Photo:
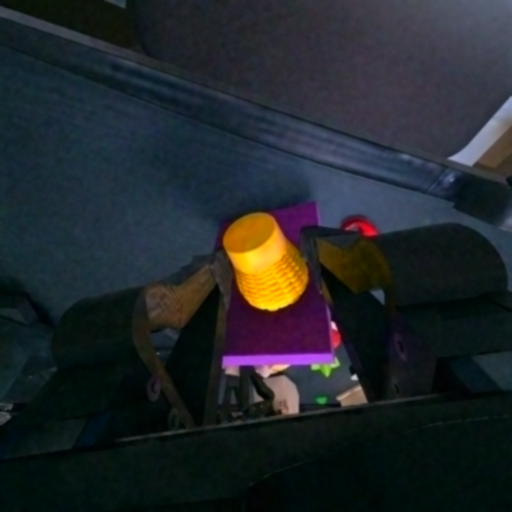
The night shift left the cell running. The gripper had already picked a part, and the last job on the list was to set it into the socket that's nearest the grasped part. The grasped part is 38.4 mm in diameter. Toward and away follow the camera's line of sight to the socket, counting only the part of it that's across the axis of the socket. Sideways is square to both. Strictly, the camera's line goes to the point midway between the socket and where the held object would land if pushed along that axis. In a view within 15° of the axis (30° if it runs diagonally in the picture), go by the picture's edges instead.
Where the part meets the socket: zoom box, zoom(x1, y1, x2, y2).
zoom(210, 220, 400, 410)
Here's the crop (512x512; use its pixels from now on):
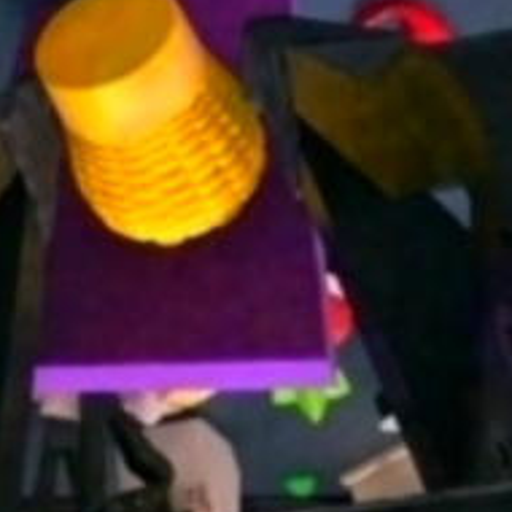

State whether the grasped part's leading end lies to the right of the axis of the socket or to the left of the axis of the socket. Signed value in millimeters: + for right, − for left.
0.1

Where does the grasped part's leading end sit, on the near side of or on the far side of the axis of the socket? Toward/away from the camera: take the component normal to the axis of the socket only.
Near side

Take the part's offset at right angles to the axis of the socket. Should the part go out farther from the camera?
Yes
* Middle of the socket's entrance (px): (176, 166)
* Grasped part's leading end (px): (175, 164)
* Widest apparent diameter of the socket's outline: 176 px
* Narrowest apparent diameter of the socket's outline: 139 px
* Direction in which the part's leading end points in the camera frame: [0.36, 0.64, 0.68]
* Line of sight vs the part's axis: 40 degrees
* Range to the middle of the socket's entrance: 15.4 cm
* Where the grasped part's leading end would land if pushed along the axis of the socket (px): (194, 198)
